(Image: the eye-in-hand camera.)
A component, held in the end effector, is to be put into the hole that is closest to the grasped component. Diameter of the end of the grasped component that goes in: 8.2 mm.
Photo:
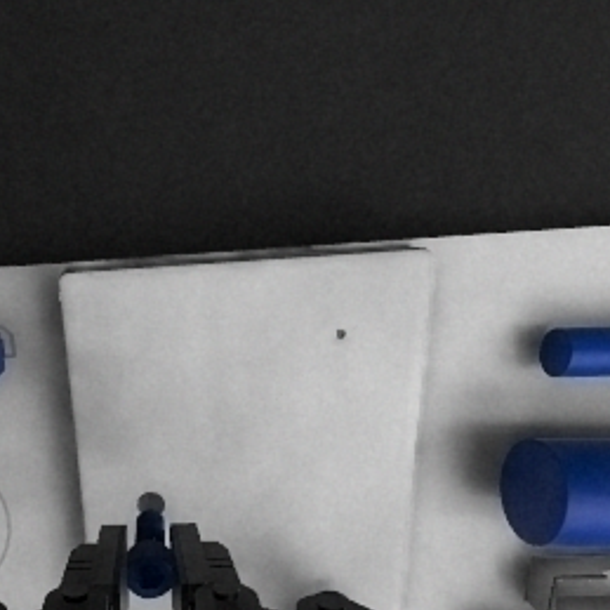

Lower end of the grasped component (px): x=150, y=521
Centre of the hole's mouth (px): x=150, y=505
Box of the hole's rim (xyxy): [137, 492, 164, 517]
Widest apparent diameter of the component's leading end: 28 px
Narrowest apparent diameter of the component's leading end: 24 px
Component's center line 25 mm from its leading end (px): x=149, y=571
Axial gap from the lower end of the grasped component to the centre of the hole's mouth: 19.2 mm
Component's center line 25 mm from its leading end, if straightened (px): x=149, y=568
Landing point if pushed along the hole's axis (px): x=151, y=492
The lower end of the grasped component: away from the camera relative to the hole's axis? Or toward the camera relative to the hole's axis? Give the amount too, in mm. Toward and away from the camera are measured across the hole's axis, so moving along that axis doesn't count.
Toward, 4.3 mm
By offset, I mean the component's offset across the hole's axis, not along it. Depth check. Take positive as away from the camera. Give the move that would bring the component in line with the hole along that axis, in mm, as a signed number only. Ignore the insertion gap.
+4.3
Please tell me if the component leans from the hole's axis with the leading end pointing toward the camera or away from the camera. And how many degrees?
Toward, 2 degrees
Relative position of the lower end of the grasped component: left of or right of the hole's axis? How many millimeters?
0.0 mm
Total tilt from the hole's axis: 2 degrees
